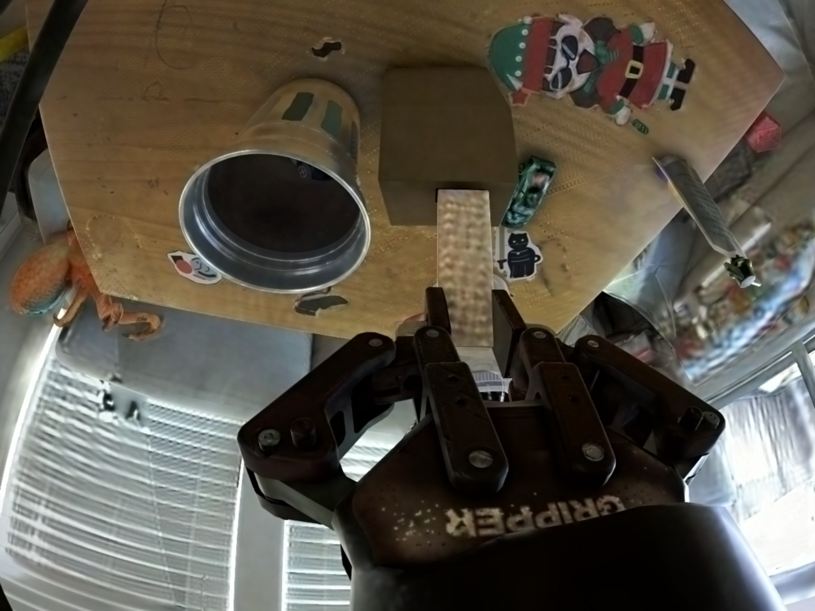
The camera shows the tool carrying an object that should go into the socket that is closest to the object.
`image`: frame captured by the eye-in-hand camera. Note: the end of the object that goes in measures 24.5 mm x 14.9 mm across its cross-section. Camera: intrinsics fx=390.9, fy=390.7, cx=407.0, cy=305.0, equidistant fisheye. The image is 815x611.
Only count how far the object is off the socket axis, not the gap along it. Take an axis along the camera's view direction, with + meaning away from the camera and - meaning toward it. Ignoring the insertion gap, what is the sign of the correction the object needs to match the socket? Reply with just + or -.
+
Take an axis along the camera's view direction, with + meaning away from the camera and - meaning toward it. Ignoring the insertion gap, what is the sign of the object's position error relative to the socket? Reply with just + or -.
-
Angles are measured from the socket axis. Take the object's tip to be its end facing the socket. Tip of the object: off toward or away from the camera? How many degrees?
Away, 4°
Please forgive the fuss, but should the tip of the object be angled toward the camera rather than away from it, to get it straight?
Yes
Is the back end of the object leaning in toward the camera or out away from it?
toward
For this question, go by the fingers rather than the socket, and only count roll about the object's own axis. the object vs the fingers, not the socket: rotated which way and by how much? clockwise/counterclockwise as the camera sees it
counterclockwise, 5°
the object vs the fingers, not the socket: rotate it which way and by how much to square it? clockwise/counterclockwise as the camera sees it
clockwise, 5°
